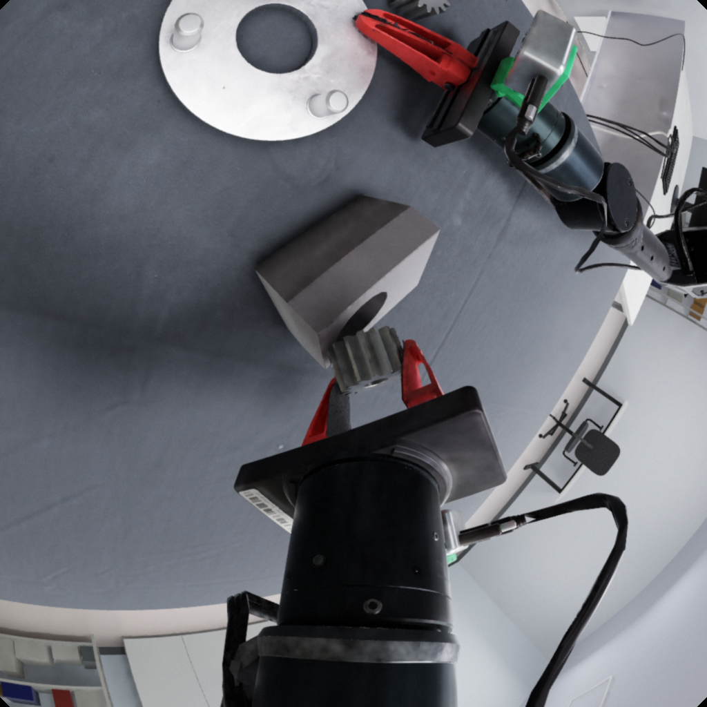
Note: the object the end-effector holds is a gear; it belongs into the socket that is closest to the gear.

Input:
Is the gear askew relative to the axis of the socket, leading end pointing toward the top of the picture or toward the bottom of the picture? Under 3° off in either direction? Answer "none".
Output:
up
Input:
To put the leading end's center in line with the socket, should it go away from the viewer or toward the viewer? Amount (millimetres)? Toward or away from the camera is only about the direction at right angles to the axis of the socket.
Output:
Hard to tell from this view: probably between 8.0 mm toward and 3.0 mm away. I'd look again from closer, or from another side.
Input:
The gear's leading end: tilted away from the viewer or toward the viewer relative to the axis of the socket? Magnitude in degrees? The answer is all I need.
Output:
8° away
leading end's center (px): (361, 341)
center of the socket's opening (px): (362, 319)
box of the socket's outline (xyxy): [336, 291, 387, 345]
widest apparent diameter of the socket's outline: 73 px
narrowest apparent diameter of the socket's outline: 17 px
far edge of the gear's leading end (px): (368, 349)
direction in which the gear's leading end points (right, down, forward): [-0.31, -0.91, 0.26]
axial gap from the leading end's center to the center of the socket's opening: 9.4 mm
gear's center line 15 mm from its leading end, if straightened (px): (379, 359)
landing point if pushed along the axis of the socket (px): (350, 331)
